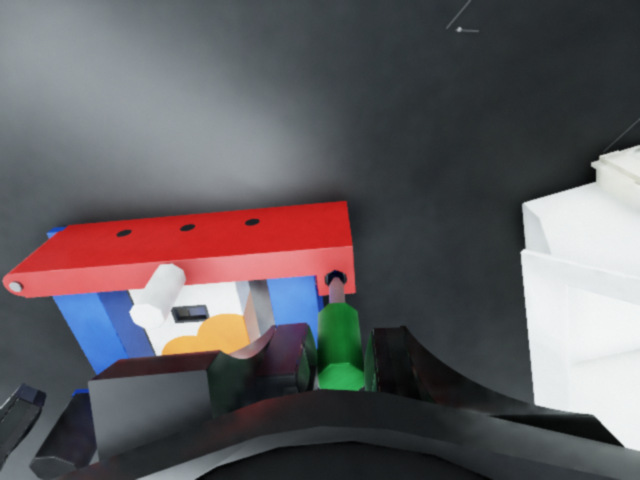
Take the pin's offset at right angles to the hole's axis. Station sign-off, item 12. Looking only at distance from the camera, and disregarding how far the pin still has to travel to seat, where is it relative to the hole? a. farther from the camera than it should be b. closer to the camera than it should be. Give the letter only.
b
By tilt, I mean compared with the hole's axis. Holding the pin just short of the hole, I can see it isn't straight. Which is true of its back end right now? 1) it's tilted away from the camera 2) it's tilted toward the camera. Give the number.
2
